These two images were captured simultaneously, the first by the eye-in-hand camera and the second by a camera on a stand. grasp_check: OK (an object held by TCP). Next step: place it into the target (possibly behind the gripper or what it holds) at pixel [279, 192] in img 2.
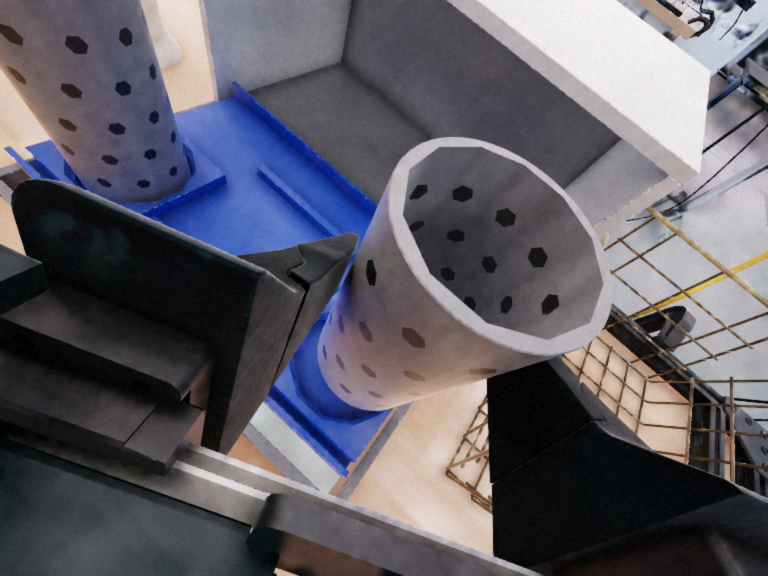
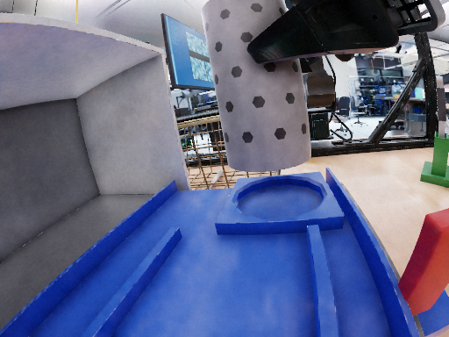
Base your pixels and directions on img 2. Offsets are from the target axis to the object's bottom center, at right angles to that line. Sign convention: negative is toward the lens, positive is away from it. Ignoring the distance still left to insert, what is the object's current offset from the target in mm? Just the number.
6
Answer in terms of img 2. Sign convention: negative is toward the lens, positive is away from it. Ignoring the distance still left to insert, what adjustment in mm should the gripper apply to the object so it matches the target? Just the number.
-6
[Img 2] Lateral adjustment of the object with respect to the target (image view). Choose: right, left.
Right
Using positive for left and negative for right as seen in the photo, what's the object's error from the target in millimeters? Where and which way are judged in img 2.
+4 mm
